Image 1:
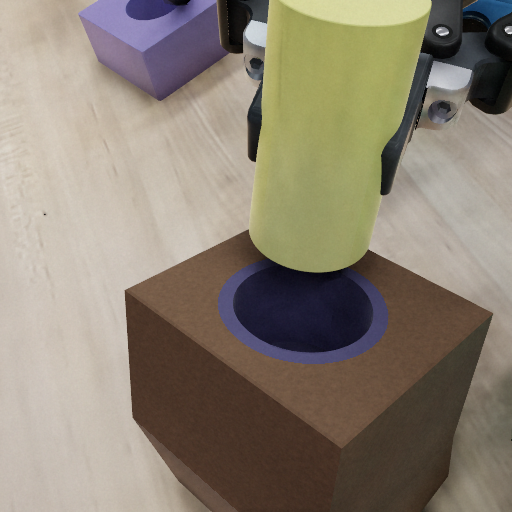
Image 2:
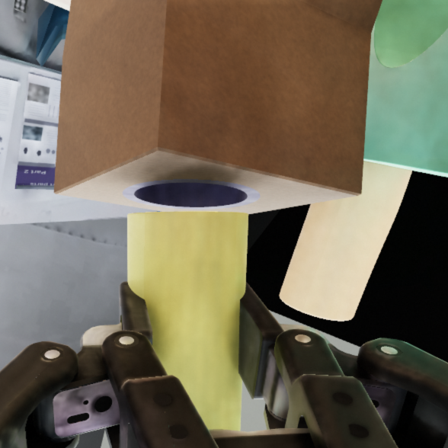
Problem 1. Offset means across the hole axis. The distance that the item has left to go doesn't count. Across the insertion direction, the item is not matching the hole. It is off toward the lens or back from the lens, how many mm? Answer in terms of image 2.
Toward the lens, 23.7 mm.
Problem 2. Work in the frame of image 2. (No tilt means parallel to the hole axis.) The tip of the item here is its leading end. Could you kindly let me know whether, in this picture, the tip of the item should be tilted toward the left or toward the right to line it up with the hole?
The tip should be tilted toward the right.
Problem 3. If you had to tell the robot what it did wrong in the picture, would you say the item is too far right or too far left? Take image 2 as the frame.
I'd say it's too far left.
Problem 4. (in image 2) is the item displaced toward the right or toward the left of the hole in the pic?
toward the left
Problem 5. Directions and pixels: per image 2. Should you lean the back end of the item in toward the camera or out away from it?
toward
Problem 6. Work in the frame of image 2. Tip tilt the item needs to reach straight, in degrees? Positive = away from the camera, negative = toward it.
+8°
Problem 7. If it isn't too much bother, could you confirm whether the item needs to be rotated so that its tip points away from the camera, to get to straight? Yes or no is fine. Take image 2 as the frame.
Yes
